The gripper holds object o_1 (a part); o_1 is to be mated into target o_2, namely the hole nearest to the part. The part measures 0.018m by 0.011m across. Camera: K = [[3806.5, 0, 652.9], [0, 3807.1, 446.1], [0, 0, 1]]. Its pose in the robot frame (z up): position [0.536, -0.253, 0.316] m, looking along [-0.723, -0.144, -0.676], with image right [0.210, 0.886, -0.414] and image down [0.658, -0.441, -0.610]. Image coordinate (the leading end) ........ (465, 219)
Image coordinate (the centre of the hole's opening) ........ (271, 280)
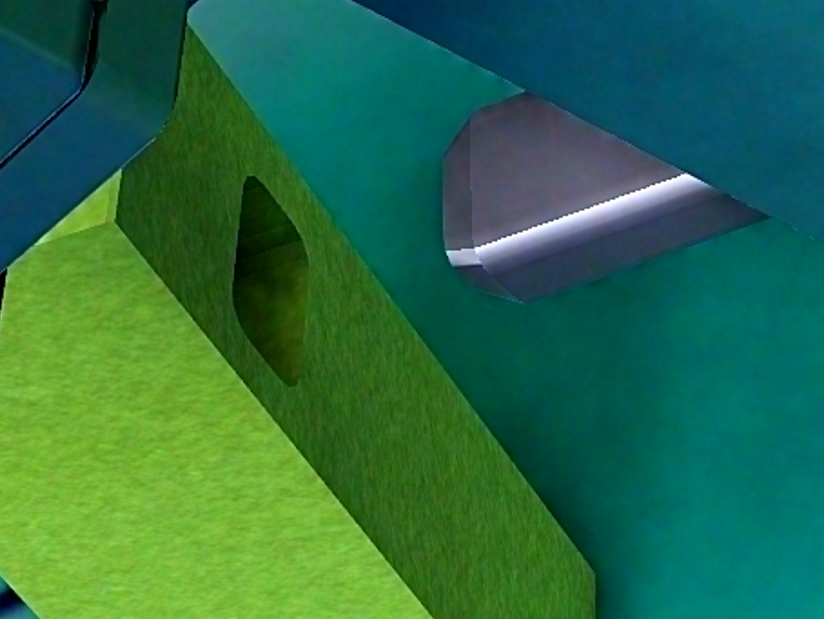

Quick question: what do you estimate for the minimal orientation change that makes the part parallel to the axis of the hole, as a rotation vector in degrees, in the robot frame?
[-5, 1, 3]
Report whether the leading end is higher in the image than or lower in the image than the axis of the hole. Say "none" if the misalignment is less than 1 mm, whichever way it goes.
none
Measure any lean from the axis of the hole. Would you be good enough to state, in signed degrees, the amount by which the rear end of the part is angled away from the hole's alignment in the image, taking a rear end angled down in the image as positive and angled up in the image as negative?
-2°
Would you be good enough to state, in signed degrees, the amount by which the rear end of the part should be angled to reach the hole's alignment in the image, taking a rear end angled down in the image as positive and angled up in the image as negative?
+2°
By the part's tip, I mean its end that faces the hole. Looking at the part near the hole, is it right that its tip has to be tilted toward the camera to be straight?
Yes
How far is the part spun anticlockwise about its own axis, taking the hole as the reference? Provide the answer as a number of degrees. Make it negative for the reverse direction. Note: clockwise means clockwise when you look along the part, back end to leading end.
10
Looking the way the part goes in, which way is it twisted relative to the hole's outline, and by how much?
Counterclockwise, 10°
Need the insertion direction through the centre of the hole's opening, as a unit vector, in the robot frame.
[-0.24, -0.97, 0.00]
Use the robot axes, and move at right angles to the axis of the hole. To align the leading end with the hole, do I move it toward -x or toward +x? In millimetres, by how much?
3 mm -x
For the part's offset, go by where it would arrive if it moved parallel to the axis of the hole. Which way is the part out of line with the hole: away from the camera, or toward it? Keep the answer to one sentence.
It is out of line toward the camera.
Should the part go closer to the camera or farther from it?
Farther
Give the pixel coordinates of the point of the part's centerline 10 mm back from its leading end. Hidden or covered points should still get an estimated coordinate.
(558, 186)
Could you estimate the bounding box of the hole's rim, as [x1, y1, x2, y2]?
[229, 160, 311, 401]
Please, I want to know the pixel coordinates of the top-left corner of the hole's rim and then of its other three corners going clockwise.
(245, 160), (311, 247), (297, 401), (229, 315)
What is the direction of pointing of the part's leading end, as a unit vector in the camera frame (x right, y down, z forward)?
[-0.87, 0.28, 0.41]
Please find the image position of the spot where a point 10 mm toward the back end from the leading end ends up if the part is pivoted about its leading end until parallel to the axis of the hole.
(563, 188)
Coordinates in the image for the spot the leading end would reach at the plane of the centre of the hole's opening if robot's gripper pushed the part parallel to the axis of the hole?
(257, 286)
